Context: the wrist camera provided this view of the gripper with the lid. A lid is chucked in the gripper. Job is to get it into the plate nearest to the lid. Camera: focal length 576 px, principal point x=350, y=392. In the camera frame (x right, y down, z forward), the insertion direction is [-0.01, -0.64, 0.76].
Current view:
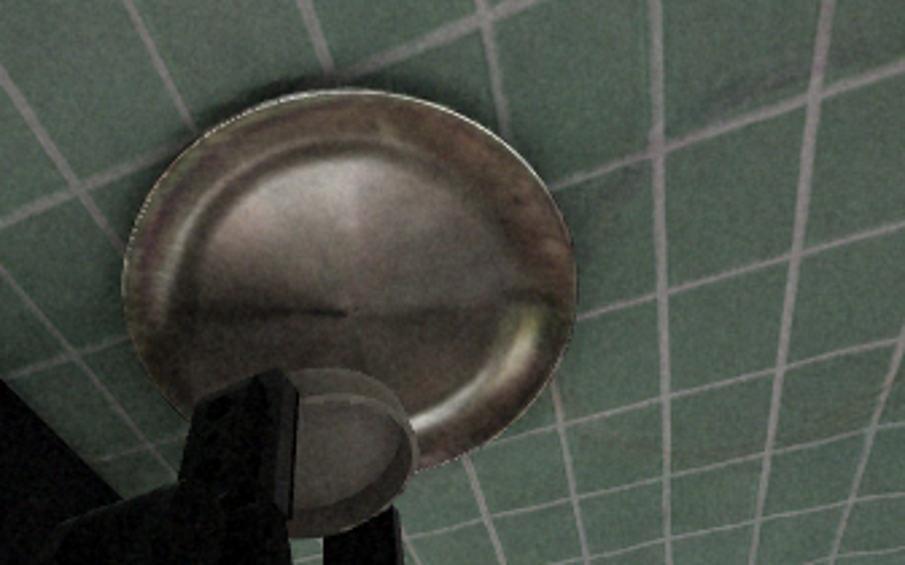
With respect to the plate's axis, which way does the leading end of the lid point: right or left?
Left
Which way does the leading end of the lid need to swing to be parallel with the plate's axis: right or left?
Right
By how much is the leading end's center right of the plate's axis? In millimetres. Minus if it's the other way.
-9.1
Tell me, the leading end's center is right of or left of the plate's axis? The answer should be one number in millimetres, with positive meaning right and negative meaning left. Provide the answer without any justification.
-9.1
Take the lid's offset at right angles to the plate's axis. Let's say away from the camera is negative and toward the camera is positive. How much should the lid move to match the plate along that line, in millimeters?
+10.4 mm
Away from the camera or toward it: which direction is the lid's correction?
Toward the camera.
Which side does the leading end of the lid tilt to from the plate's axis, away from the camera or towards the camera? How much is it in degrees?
Away, 1.3°
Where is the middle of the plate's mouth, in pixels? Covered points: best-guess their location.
x=347, y=335
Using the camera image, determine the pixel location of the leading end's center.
x=313, y=444
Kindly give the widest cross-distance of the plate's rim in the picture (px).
437 px
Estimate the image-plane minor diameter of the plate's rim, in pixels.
375 px
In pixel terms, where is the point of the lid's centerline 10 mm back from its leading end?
x=320, y=470
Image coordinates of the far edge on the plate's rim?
x=341, y=479
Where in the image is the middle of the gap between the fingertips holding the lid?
x=313, y=466
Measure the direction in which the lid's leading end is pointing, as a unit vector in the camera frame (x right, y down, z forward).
[-0.23, -0.62, 0.75]
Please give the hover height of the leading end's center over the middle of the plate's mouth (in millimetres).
38.2 mm
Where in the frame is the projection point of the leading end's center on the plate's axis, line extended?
x=348, y=417
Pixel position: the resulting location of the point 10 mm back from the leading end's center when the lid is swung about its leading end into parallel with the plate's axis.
x=312, y=471
